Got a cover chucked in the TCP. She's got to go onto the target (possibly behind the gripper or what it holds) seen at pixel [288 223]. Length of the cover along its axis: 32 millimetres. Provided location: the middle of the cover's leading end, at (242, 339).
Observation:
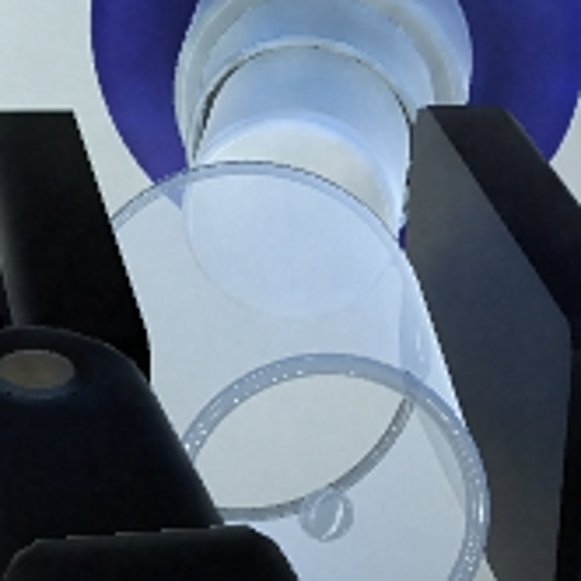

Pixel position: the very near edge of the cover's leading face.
(278, 161)
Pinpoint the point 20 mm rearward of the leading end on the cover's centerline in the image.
(291, 442)
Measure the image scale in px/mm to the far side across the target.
11.5
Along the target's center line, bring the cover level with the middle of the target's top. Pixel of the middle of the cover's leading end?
(278, 196)
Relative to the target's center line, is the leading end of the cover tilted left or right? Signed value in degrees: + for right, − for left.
-13
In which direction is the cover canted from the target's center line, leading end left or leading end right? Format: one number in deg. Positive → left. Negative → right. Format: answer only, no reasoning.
13
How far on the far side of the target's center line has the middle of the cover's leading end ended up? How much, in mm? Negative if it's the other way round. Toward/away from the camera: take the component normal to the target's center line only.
-2
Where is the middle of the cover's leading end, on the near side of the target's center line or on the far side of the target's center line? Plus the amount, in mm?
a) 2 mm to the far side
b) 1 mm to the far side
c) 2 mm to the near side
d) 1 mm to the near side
c
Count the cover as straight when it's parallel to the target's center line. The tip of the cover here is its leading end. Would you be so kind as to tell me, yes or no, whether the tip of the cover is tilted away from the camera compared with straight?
Yes
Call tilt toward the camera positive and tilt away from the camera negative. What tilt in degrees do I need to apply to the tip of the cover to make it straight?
+9°
